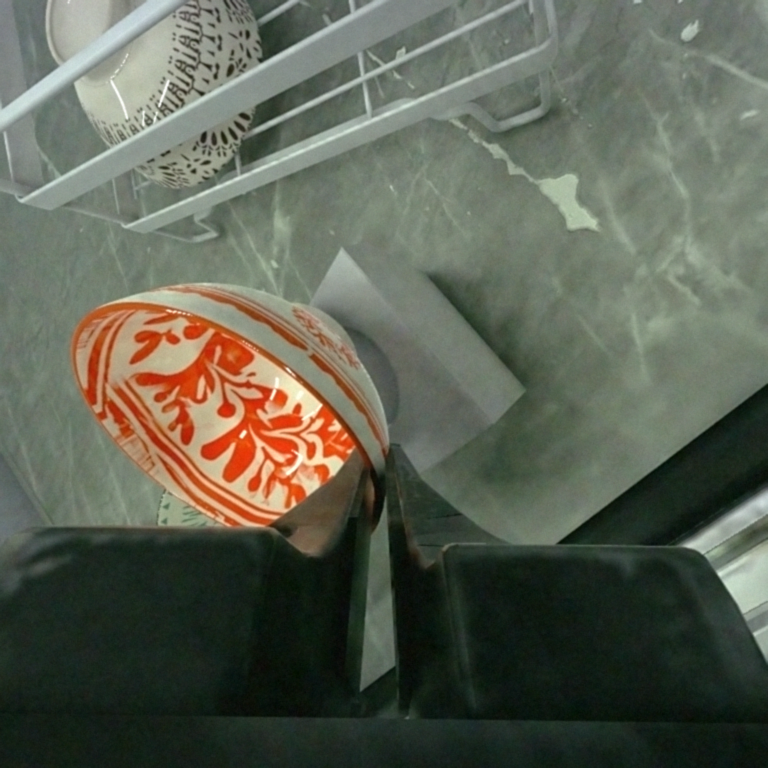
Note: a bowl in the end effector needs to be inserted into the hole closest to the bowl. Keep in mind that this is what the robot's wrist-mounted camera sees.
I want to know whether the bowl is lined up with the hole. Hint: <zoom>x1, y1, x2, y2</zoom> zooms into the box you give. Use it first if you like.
<zoom>100, 190, 460, 550</zoom>
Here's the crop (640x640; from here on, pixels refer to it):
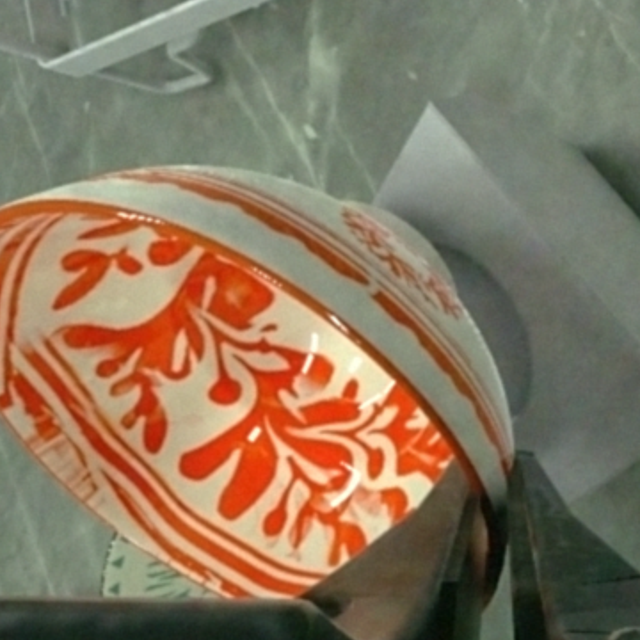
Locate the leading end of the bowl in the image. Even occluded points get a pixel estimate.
(372, 283)
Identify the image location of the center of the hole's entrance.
(445, 343)
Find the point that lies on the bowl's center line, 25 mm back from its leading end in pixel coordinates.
(321, 344)
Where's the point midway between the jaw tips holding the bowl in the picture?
(495, 444)
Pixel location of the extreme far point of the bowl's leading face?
(318, 314)
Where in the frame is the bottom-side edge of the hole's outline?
(490, 436)
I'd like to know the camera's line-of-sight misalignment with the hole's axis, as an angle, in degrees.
47
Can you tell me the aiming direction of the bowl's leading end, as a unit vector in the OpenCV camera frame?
[0.34, -0.62, 0.71]
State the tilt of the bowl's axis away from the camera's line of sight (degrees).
47
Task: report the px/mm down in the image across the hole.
3.9
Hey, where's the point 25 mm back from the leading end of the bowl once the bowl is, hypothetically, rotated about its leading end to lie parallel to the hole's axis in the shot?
(293, 314)
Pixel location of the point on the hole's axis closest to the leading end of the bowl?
(423, 355)
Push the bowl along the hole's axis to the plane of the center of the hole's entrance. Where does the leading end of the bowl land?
(395, 273)
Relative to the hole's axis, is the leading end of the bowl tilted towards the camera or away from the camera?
Away
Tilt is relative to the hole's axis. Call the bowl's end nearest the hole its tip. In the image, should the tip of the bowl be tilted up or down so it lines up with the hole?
down
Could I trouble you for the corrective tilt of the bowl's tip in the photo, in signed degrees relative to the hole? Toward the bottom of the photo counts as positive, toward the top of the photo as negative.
+21°
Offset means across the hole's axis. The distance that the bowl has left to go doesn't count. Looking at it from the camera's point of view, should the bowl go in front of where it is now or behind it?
front
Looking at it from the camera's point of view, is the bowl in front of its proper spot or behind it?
behind
